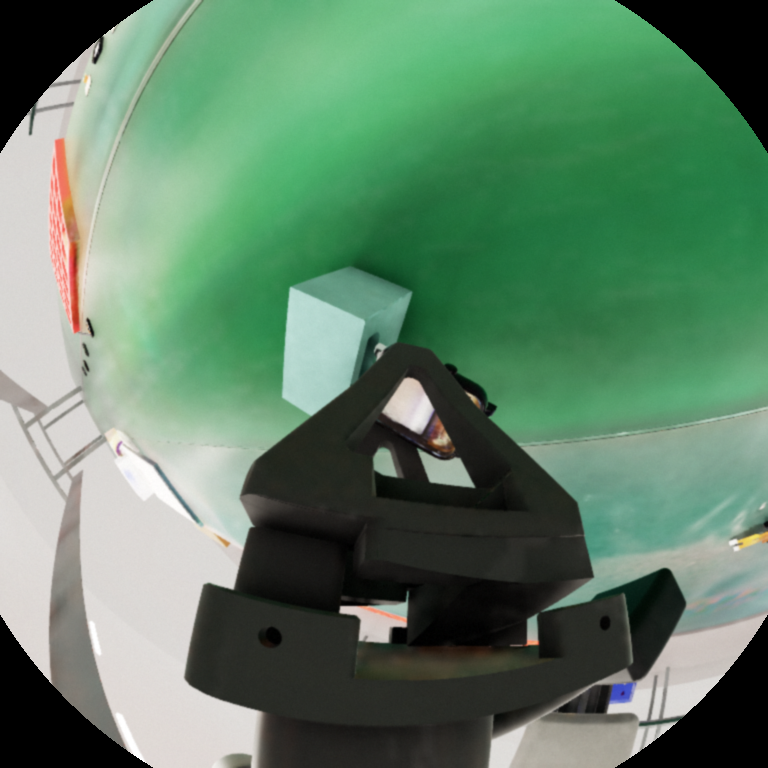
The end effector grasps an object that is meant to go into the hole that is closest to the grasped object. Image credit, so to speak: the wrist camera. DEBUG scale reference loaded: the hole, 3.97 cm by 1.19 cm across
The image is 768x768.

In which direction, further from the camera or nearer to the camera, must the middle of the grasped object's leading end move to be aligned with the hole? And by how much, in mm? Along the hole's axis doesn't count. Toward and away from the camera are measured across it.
5.0 mm further
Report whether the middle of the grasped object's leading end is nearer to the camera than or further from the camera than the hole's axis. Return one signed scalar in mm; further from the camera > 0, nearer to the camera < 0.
-5.0
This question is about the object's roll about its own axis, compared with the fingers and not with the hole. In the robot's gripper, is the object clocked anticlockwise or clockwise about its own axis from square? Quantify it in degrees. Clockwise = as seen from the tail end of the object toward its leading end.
9° clockwise
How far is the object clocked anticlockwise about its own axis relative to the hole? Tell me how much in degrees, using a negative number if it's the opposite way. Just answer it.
-3
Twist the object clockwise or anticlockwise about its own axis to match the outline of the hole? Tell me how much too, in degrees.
3° anticlockwise
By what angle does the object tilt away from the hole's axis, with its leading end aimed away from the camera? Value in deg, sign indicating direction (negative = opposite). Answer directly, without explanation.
0
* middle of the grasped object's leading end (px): [367, 372]
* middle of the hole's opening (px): [365, 371]
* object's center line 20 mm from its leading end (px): [409, 395]
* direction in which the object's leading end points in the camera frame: [-0.85, -0.47, 0.23]
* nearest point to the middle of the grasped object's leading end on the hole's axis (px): [370, 374]
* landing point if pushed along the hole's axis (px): [362, 369]
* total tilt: 1°
